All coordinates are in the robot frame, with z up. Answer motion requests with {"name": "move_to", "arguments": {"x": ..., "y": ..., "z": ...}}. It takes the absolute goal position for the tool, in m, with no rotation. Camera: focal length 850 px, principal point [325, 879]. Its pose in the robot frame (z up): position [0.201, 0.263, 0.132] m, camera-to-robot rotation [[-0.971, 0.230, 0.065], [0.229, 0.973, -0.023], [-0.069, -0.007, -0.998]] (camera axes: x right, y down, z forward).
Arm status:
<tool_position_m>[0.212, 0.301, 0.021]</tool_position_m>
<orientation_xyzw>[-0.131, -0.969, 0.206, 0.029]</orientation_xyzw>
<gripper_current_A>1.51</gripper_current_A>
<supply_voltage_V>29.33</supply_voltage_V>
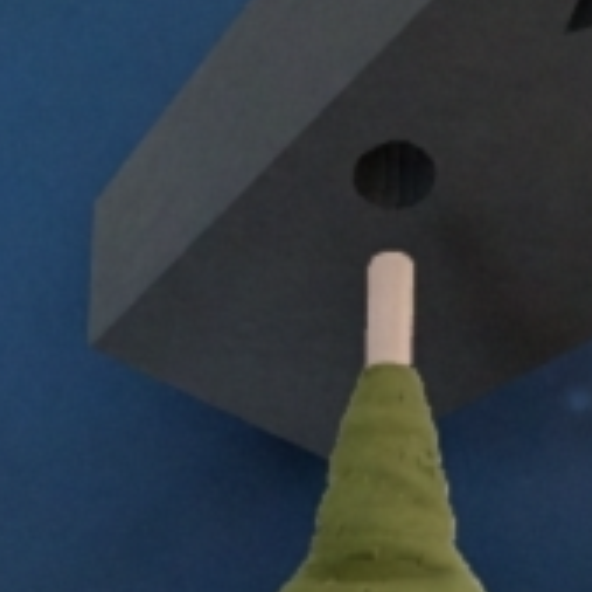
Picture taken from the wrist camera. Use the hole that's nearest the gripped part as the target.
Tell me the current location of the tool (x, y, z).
[0.212, 0.301, 0.021]
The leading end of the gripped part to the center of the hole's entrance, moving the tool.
{"name": "move_to", "arguments": {"x": 0.209, "y": 0.291, "z": 0.018}}
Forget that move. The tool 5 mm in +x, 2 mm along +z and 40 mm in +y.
{"name": "move_to", "arguments": {"x": 0.217, "y": 0.341, "z": 0.023}}
